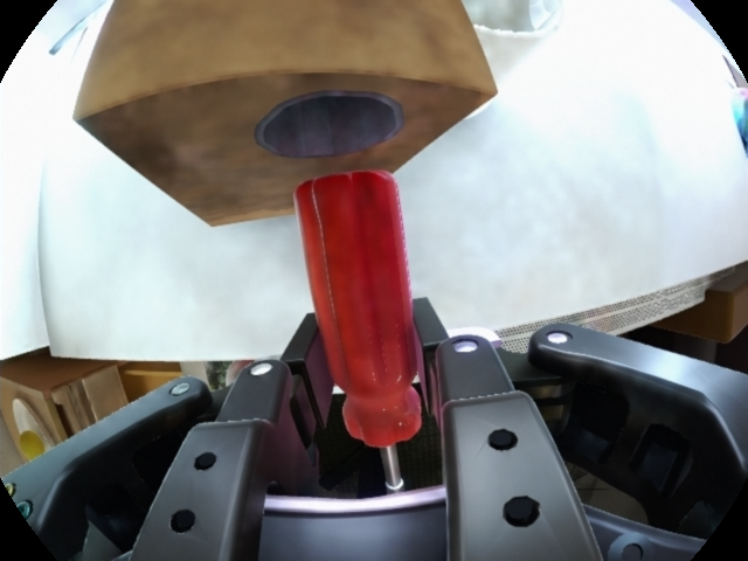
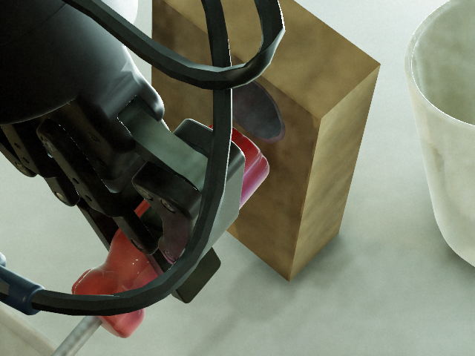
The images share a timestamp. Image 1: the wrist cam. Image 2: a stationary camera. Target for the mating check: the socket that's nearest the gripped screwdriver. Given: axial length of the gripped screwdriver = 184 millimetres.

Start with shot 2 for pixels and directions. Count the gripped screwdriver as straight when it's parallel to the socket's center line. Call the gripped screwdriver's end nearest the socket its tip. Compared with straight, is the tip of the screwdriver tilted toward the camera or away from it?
The tip is tilted 9° toward the camera.

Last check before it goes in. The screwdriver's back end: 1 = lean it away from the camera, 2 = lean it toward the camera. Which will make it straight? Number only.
2

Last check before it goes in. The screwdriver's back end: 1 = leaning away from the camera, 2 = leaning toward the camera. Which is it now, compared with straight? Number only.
1

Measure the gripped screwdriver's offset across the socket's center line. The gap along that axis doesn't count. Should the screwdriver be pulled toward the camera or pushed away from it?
pulled

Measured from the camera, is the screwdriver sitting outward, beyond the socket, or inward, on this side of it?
Outward

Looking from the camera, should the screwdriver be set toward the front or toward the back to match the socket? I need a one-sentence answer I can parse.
It should be set toward the front.

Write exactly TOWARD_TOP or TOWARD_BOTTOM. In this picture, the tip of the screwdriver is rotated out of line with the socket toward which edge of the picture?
TOWARD_TOP

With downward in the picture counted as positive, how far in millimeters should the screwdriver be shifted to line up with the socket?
-10 mm

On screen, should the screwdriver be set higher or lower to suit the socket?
higher
